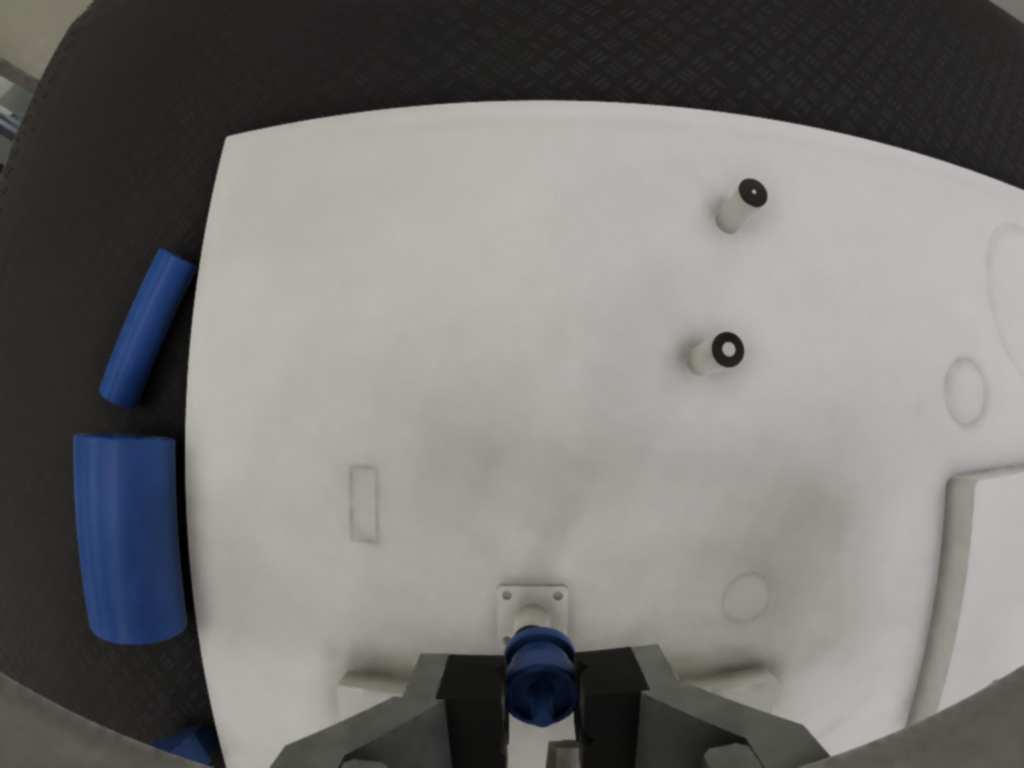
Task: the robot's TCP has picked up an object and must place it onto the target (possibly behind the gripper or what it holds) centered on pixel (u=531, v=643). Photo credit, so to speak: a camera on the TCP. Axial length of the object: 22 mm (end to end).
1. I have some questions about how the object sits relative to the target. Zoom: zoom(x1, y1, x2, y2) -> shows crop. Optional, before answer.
zoom(450, 560, 640, 750)
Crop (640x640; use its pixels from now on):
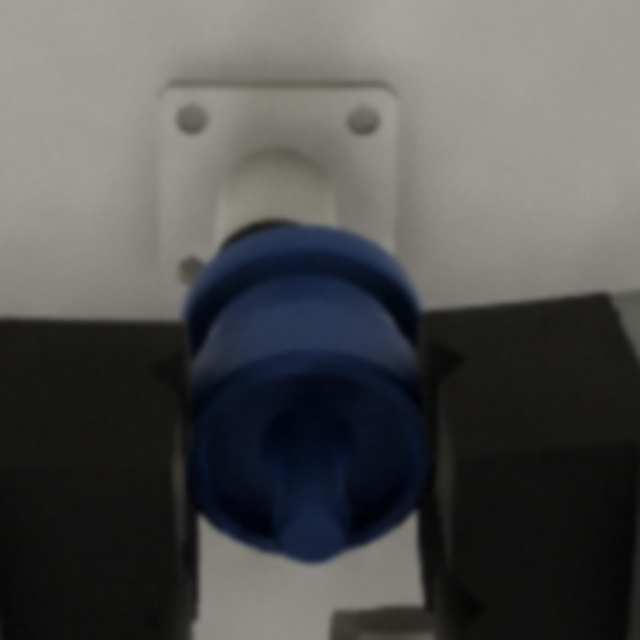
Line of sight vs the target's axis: 24°
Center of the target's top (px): (275, 280)
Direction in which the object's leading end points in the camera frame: [0.03, 0.05, 1.00]
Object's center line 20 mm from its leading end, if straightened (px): (304, 499)

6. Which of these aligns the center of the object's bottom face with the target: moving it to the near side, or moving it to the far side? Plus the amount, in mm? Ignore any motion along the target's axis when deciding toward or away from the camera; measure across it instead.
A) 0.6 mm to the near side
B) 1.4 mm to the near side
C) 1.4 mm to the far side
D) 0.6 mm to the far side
C
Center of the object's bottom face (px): (301, 328)

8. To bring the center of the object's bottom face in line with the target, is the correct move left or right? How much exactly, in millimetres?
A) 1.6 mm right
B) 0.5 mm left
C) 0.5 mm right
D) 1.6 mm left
D

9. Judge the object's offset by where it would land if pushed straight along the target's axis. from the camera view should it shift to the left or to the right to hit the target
to the left

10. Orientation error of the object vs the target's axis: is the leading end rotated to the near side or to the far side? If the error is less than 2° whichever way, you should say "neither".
Near side
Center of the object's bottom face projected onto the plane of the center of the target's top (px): (300, 261)
